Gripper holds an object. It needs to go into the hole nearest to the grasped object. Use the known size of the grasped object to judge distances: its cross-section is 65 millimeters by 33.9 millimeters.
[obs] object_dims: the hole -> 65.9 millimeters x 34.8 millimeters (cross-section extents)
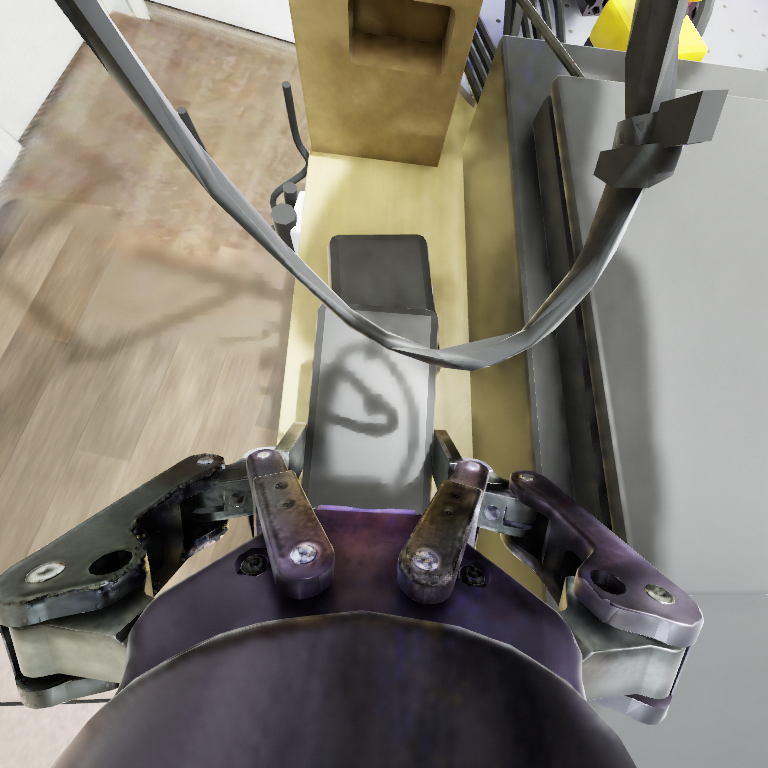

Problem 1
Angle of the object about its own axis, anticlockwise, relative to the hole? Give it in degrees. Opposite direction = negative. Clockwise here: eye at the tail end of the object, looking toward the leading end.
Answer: 2

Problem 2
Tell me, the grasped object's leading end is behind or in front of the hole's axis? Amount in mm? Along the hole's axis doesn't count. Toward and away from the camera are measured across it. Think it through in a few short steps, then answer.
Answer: Leading end at [378, 314], hole at [399, 37]
Gap along the axis ≈ 184.3 mm
Pushed straight in, it lands at [396, 73]
Its miss has a component of 35.9 px away from the viewer
Scale that way ≈ 1.87 px/mm
Offset = 35.9 / 1.87 = 19.2 mm
Final answer: 19.2 mm behind

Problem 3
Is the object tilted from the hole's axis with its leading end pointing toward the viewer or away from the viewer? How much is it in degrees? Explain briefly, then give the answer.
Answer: If it were straight, the object would be seen about 65° from end-on
It's seen about 70° from end-on
Its tail end leans 70 - 65 = 5° away from the viewer, so its leading end points toward the viewer
Final answer: 5 degrees toward

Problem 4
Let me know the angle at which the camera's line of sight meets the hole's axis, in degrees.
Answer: 29

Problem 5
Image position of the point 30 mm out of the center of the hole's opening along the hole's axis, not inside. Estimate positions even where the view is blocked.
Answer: [397, 72]

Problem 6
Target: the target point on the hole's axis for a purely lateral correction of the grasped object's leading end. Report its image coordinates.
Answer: [380, 297]

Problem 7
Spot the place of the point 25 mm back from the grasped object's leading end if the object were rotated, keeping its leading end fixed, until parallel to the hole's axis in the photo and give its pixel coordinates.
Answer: [375, 355]

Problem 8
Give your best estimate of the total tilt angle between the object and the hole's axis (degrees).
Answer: 5
